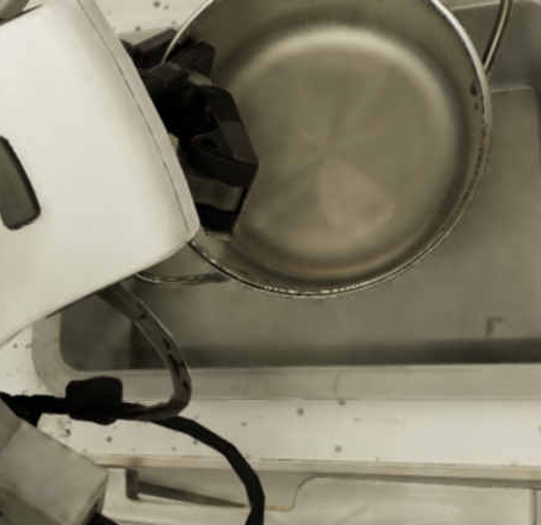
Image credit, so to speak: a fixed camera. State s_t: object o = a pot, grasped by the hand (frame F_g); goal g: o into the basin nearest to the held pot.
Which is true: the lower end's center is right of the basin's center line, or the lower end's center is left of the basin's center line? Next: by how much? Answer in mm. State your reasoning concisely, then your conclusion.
Lower end at [325, 151], basin at [293, 193]
Gap along the axis ≈ 21.7 mm
Pushed straight in, it lands at [335, 167]
Its miss has a component of 44.0 px right
Scale that way ≈ 2.25 px/mm
Offset = 44.0 / 2.25 = 19.6 mm
Answer: Right, 19.6 mm
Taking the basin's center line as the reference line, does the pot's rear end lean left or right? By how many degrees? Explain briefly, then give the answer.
Lower end at [325, 151]
50 mm back along its center line: [312, 132]
If it were straight, that would be at [298, 107]
The difference has a component of 11.8 px right
At about 2.61 px/mm, that's 11.8 / 2.61 = 4.5 mm
Its rear end leans asin(4.5 / 50) = 5° that way, so its lower end points left
Answer: Right, 5 degrees
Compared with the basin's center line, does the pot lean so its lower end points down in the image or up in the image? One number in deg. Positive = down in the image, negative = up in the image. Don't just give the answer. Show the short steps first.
Lower end at [325, 151]
50 mm back along its center line: [312, 132]
If it were straight, that would be at [298, 107]
The difference has a component of 25.6 px down in the image
At about 2.39 px/mm, that's 25.6 / 2.39 = 10.7 mm
Its rear end leans asin(10.7 / 50) = 12° that way, so its lower end points up in the image
Answer: -12
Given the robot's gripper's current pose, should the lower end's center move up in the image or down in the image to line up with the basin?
Down
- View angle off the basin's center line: 23 degrees
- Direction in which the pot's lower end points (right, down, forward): [0.32, 0.05, 0.95]
